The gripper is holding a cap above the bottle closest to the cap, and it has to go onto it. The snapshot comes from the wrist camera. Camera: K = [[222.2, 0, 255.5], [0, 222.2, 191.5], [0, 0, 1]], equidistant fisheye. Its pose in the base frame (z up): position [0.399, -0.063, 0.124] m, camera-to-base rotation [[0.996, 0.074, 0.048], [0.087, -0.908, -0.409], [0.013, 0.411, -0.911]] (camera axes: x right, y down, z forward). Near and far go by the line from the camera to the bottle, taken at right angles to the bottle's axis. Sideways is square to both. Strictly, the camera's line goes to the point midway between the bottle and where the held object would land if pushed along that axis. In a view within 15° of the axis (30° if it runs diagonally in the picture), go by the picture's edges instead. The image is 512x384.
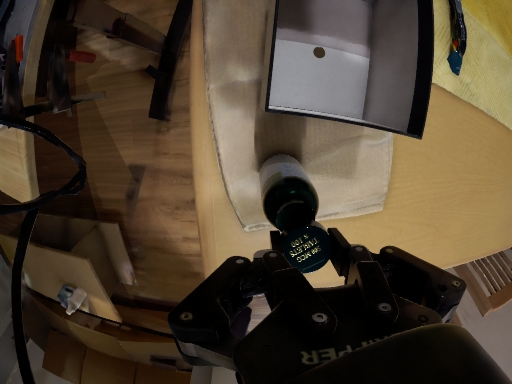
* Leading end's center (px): (303, 243)
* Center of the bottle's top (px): (296, 220)
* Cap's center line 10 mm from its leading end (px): (305, 249)
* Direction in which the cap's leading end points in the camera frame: [0.05, -0.22, 0.97]
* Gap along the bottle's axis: 9.0 mm
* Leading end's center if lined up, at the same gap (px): (298, 226)
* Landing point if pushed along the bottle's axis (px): (301, 236)
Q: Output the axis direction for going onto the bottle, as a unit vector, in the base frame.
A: [0.00, 0.00, -1.00]
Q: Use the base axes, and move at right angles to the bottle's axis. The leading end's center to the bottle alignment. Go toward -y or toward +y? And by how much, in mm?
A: 14.7 mm +y
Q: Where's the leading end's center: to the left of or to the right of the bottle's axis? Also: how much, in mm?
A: 0.4 mm right
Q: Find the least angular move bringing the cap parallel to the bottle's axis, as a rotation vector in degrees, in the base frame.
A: [11, 5, 0]
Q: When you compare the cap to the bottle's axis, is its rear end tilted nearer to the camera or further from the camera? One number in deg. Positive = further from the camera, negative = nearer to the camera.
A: -11.9
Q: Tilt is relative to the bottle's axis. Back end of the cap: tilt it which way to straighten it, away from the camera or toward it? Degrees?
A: Away from the camera, 11.9°
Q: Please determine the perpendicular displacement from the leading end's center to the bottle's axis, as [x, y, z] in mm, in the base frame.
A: [-7.4, 14.7, 0.0]
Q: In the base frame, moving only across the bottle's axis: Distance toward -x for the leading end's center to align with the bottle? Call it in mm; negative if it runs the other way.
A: +7.4
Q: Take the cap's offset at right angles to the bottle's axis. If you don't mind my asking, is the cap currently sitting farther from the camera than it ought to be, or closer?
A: farther
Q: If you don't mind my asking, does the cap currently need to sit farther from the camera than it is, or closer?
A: closer
